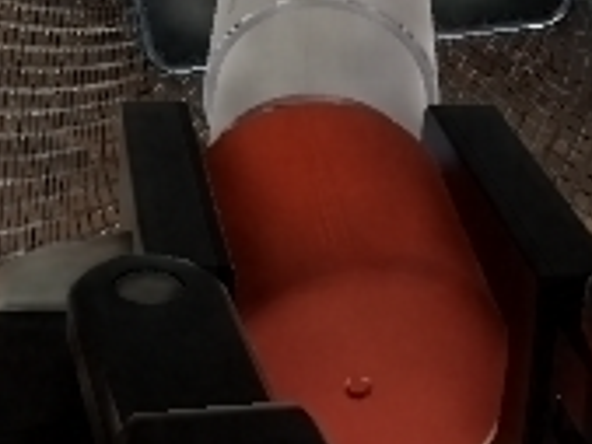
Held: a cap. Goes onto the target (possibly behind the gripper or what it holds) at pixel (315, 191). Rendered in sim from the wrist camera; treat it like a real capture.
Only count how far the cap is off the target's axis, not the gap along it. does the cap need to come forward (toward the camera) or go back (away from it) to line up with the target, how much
back, 2 mm

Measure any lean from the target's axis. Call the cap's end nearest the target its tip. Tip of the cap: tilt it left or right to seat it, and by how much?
Right by 10°

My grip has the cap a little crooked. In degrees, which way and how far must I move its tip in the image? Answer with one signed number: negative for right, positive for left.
-10°

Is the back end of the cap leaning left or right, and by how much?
Right, 10°
